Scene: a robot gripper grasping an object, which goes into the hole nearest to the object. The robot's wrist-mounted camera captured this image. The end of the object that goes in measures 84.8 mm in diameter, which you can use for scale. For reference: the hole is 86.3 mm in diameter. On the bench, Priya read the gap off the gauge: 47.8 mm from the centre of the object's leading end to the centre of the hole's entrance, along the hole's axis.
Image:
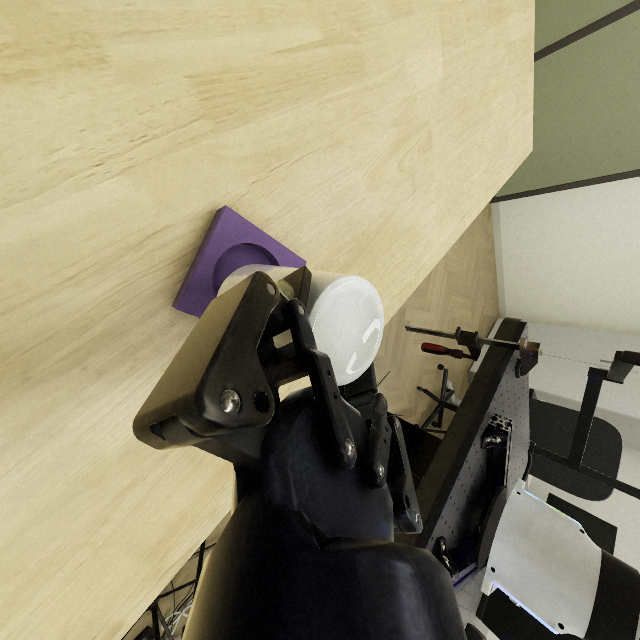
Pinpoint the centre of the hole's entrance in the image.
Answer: [250, 281]

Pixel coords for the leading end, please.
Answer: [258, 307]

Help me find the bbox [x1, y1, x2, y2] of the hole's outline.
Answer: [212, 242, 282, 317]

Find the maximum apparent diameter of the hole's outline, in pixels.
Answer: 75

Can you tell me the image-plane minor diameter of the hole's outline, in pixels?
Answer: 70

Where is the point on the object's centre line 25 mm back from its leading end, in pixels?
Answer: [270, 310]

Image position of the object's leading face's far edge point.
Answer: [293, 312]

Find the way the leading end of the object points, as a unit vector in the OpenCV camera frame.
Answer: [-0.64, -0.16, 0.75]

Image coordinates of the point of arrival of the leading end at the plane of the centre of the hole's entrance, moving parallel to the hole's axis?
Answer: [240, 302]

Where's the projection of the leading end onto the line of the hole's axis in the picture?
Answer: [270, 283]

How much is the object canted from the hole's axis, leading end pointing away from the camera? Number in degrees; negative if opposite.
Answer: -0.4

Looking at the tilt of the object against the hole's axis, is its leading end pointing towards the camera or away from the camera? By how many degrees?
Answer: 0.4° towards

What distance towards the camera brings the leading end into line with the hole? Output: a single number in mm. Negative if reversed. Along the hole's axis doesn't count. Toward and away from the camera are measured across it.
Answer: -8

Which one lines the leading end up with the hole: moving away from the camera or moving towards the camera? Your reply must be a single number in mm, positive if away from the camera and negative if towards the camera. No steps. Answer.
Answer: +8

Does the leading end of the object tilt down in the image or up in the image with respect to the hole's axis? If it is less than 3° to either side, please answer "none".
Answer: none
